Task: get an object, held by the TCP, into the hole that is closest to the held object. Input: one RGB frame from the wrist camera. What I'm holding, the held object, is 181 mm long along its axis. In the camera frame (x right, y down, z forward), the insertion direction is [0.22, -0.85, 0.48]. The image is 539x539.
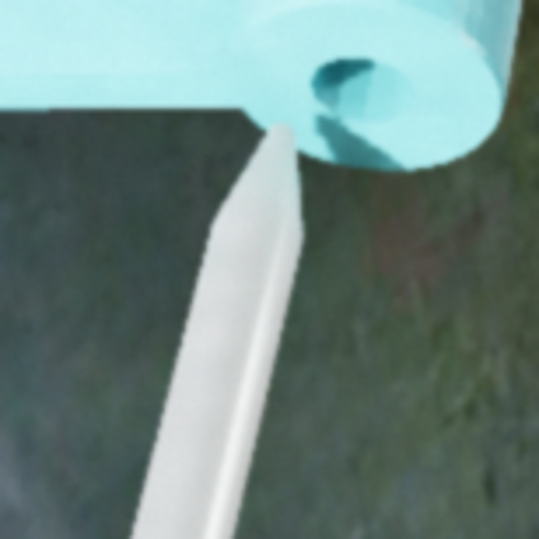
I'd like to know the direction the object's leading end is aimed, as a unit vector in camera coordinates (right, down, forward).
[0.24, -0.81, 0.53]
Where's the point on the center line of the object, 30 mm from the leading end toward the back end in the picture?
[178, 535]
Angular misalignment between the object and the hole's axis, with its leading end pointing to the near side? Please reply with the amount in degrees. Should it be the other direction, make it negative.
-3
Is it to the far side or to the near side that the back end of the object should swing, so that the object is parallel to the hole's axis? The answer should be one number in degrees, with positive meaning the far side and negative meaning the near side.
3
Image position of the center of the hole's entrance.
[363, 90]
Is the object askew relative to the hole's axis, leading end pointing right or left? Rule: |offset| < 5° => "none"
none
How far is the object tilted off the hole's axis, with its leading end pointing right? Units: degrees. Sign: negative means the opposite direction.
2
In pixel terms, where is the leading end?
[282, 131]
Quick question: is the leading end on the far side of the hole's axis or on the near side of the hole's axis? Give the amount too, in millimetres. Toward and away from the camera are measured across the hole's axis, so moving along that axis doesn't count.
Far side, 1.5 mm
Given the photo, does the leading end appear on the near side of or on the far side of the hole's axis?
Far side
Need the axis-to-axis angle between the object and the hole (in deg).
4°
